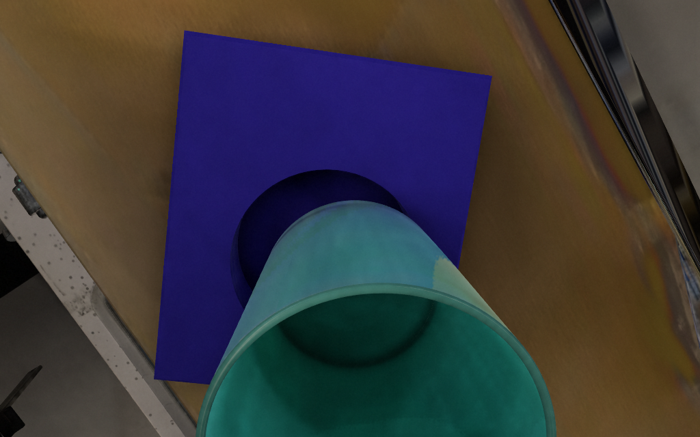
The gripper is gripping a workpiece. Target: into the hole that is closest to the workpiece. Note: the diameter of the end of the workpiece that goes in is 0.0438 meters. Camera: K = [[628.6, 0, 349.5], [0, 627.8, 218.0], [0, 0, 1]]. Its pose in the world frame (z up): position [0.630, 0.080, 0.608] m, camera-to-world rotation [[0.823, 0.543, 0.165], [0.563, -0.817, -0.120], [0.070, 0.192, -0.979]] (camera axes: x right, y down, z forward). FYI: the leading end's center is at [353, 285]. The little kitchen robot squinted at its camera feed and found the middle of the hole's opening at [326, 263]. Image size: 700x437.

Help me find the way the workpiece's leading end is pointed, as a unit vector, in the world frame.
[0.01, 0.04, -1.00]

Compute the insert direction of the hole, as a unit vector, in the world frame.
[0.00, 0.00, -1.00]

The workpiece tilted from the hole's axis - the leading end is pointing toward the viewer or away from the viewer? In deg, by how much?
Toward, 1°

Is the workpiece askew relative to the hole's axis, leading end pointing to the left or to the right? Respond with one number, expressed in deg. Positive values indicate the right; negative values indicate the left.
2

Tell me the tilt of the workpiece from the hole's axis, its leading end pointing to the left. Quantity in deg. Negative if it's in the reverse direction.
-2

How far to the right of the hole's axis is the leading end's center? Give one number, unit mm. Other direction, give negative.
5.4

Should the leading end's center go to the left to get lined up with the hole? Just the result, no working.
Yes

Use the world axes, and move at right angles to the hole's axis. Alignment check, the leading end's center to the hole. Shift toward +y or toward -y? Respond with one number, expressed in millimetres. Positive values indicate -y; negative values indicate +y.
0.6

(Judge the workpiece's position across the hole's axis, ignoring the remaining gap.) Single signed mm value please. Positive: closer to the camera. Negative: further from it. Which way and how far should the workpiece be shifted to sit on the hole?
4.5
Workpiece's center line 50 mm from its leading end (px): [368, 388]
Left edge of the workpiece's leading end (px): [265, 302]
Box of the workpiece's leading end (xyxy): [264, 199, 441, 367]
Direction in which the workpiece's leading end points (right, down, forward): [-0.04, -0.22, 0.97]
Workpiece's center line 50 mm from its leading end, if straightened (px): [377, 380]
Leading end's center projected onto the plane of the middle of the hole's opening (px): [351, 276]
